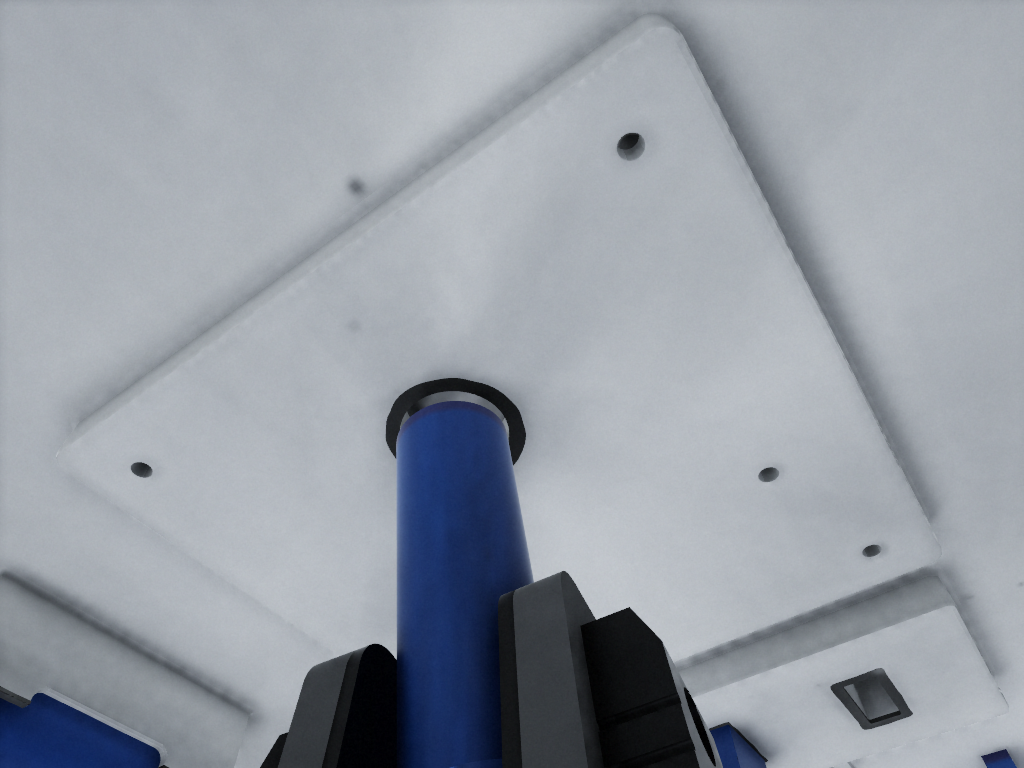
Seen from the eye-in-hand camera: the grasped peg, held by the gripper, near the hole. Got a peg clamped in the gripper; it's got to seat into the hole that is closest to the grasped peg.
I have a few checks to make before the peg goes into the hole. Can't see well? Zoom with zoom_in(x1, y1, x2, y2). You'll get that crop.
zoom_in(170, 168, 770, 768)
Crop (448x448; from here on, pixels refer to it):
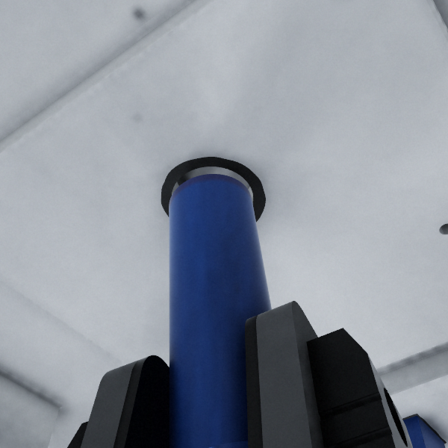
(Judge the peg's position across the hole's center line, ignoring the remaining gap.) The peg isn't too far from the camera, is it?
No, it isn't.
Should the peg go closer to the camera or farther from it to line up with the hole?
Farther
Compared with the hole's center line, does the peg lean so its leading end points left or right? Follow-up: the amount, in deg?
left, 7 degrees
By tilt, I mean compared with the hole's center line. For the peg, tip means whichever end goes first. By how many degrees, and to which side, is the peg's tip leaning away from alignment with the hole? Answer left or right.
7 degrees, left
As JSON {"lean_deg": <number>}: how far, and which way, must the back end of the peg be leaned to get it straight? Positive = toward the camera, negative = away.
{"lean_deg": 2}
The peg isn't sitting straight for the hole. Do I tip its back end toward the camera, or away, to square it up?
Toward
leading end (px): (210, 204)
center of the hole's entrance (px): (212, 199)
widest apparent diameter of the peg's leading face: 83 px
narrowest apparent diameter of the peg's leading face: 60 px
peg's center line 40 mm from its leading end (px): (230, 401)
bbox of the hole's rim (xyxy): [171, 166, 252, 228]
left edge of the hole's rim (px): (171, 196)
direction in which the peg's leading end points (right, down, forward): [-0.13, -0.62, 0.78]
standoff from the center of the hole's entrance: 6 mm
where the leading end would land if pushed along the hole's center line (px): (212, 183)
